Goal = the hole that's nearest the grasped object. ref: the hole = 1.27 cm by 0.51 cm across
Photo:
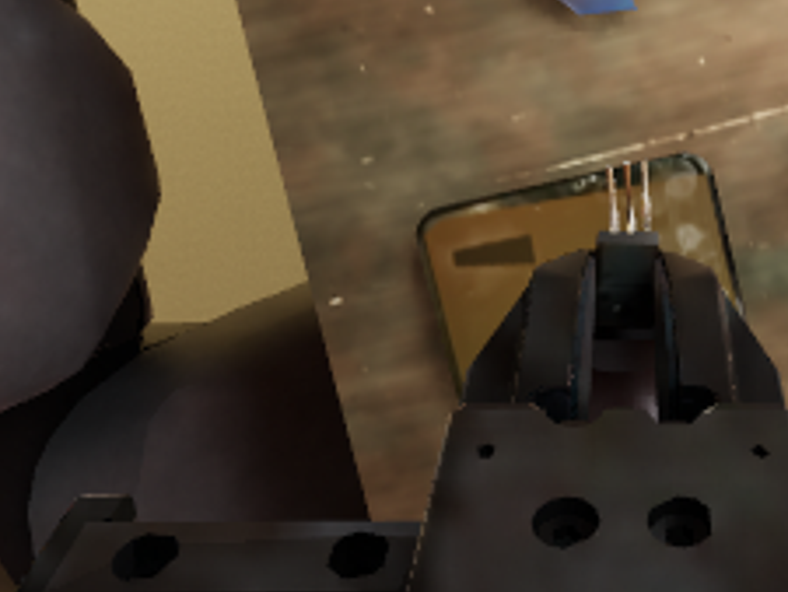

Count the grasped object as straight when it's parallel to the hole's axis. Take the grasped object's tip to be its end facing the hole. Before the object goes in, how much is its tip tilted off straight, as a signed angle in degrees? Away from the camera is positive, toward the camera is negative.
-3°
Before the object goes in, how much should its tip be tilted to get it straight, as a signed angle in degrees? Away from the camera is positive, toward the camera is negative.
+3°
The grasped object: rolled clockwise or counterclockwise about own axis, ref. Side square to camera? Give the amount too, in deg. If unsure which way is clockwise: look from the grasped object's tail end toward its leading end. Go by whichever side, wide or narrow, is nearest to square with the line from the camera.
Counterclockwise, 1°
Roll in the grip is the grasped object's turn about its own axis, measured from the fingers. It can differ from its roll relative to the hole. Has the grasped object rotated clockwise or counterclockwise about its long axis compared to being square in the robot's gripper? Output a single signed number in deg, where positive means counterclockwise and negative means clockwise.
0
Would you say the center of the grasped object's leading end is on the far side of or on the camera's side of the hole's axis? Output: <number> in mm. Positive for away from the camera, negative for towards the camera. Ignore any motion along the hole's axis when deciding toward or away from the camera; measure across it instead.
1.6
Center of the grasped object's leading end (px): (621, 320)
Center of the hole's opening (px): (621, 331)
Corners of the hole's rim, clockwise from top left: (586, 323), (656, 323), (657, 340), (585, 340)
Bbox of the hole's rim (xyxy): [585, 323, 657, 340]
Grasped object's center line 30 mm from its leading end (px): (626, 170)
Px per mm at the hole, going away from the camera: 3.4
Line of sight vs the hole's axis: 53°
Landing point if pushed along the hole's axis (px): (621, 326)
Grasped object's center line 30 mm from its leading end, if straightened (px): (622, 174)
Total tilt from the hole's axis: 3°
